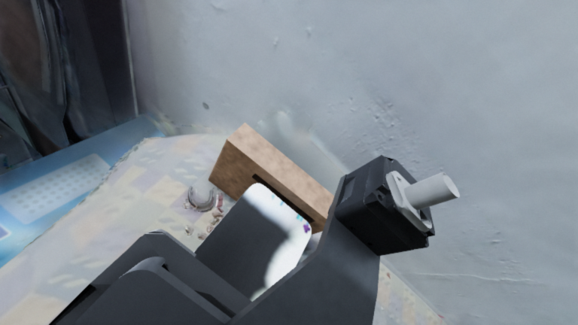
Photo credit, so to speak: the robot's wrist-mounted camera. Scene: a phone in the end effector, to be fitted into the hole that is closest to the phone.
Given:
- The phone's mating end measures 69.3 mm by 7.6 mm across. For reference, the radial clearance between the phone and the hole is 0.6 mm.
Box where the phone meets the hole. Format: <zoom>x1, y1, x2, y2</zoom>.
<zoom>200, 145, 380, 325</zoom>
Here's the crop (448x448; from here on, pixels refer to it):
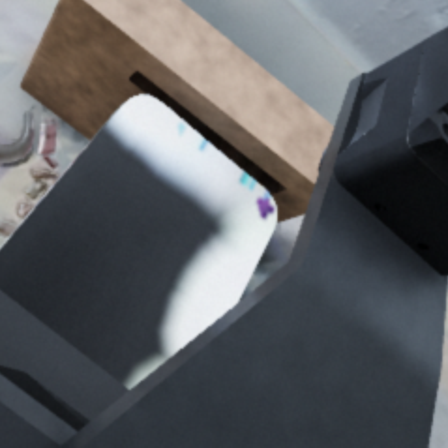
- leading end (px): [210, 147]
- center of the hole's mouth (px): [208, 134]
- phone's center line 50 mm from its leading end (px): [127, 275]
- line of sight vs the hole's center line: 59 deg
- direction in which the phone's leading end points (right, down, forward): [0.50, -0.66, 0.55]
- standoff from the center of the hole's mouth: 3 mm
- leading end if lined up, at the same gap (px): [204, 141]
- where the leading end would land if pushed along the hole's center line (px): [214, 141]
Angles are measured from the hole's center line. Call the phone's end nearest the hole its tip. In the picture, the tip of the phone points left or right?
right
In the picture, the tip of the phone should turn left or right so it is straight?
left
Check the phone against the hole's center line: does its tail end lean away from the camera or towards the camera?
away
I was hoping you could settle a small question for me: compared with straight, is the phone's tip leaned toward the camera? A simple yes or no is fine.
Yes
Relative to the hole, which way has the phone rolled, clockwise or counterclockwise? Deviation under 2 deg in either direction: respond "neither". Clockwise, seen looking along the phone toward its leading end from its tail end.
neither
